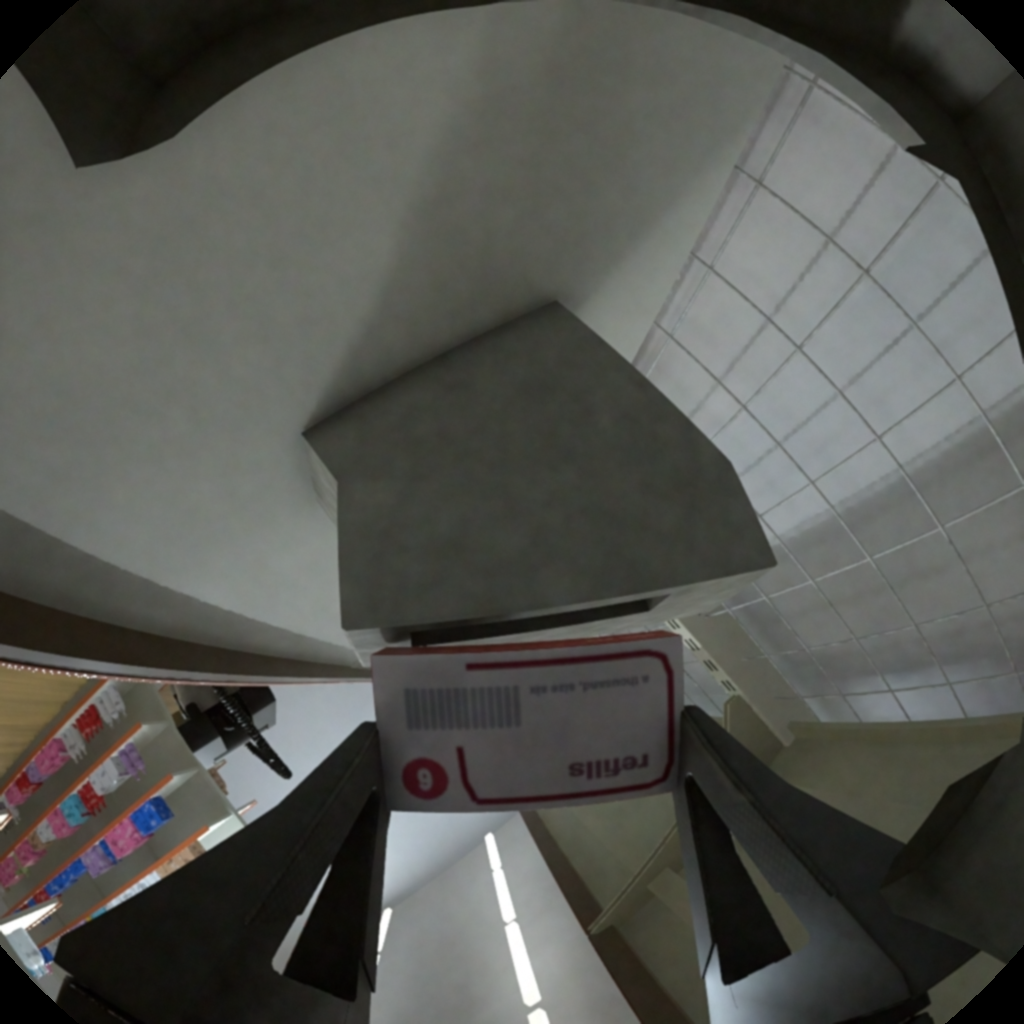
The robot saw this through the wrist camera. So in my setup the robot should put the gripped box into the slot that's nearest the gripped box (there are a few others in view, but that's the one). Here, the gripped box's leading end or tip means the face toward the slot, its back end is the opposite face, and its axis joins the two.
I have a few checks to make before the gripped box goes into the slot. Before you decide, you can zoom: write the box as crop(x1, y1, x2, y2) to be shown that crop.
crop(190, 340, 750, 900)
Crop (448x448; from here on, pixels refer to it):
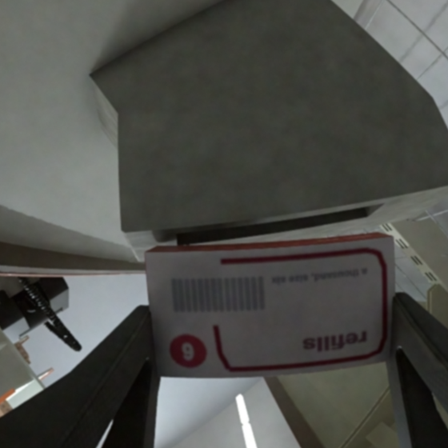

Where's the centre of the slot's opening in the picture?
(285, 226)

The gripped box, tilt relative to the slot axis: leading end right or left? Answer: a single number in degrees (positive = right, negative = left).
9

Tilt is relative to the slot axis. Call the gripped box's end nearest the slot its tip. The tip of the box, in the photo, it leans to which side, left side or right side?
right

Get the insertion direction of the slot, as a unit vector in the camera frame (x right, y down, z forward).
[-0.20, -0.85, 0.48]

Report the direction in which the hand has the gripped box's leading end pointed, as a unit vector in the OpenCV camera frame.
[-0.06, -0.99, 0.16]

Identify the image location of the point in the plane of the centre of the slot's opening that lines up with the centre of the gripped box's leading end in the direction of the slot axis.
(264, 219)

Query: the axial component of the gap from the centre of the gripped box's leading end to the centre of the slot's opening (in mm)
7.4

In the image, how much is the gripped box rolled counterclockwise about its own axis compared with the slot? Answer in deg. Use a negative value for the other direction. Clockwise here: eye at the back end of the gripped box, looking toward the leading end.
13

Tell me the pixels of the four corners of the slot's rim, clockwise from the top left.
(176, 233), (385, 202), (367, 217), (177, 245)

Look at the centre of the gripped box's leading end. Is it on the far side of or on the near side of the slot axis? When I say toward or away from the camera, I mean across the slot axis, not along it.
near side

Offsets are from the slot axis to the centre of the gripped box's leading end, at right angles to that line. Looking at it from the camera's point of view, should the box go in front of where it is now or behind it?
behind

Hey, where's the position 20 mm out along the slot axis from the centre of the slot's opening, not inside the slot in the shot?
(299, 289)

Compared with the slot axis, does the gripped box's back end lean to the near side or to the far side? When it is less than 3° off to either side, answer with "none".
far side
